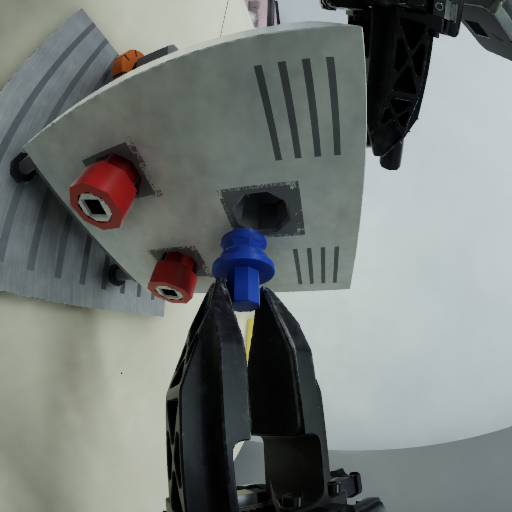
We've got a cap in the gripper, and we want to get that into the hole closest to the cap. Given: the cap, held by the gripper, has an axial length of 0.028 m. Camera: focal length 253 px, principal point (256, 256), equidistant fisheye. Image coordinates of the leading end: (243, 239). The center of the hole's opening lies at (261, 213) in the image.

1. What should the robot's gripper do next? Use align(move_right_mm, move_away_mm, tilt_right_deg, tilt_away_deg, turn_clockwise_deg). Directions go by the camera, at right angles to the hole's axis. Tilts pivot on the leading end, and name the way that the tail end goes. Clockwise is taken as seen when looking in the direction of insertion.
align(5.5, -11.1, -7, -4, 0)
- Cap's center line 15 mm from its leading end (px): (243, 272)
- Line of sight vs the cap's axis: 55°
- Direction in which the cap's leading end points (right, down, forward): [-0.02, -0.85, 0.52]
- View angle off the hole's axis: 44°
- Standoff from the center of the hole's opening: 4 mm
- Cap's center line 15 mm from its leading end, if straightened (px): (238, 270)
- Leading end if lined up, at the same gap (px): (260, 221)
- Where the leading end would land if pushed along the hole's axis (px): (245, 230)
